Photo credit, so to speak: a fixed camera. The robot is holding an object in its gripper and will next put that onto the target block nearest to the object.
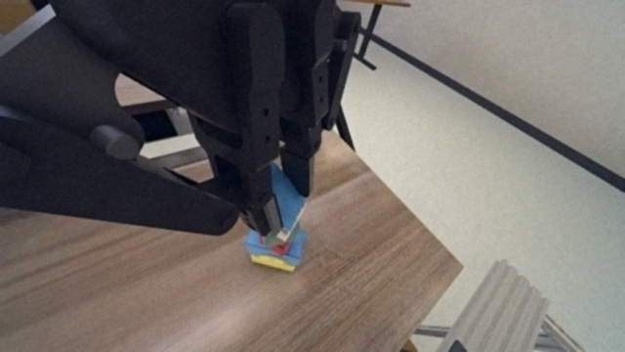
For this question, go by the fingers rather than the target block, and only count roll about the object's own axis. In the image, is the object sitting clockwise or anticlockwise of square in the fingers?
anticlockwise
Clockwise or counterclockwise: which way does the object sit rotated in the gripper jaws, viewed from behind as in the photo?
Counterclockwise
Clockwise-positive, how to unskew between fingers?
+13°
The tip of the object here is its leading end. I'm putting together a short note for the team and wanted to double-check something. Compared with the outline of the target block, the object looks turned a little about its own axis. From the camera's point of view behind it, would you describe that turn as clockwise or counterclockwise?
Counterclockwise
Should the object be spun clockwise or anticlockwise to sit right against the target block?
clockwise
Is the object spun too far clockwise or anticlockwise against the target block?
anticlockwise
